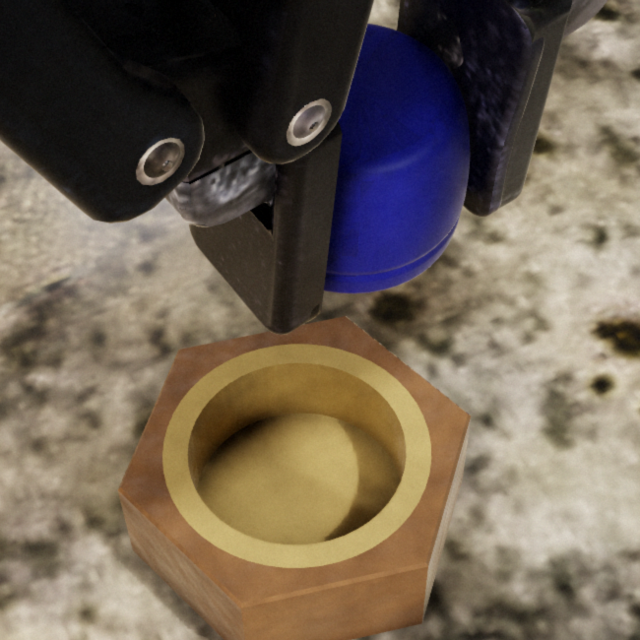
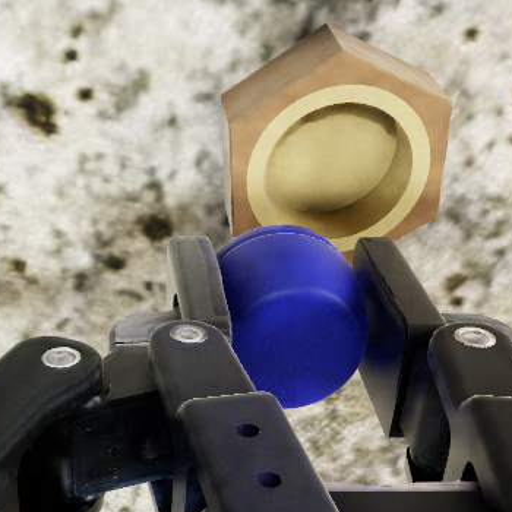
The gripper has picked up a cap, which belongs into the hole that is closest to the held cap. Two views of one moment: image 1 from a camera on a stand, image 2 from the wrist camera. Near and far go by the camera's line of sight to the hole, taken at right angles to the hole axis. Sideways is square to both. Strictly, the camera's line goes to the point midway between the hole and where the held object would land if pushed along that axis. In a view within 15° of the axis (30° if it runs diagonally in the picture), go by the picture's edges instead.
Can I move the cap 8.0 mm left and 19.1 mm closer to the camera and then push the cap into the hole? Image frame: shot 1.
No. Swing the cap's rear end 3 deg left and 4 deg farther from the camera, pivoting on its leading end. Then make that move, and guide it straight in.
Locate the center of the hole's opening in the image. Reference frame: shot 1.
(296, 450)
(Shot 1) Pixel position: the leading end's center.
(347, 211)
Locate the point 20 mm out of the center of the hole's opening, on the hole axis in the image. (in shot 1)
(293, 369)
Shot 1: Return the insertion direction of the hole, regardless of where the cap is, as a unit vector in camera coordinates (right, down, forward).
[0.02, 0.54, 0.84]
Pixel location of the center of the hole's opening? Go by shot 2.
(337, 174)
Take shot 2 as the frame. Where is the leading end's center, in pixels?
(272, 290)
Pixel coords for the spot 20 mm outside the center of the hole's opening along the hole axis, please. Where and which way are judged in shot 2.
(357, 217)
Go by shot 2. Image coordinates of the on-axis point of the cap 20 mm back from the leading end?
(289, 343)
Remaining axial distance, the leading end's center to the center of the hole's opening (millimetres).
30.8 mm
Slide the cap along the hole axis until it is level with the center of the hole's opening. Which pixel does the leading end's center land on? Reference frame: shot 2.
(253, 216)
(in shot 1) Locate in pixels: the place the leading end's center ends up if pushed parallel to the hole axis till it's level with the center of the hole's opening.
(347, 348)
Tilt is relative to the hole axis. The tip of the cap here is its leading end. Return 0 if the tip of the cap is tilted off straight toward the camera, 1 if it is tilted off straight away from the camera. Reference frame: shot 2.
1
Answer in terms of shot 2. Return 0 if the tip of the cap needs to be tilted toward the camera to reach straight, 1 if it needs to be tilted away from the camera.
0
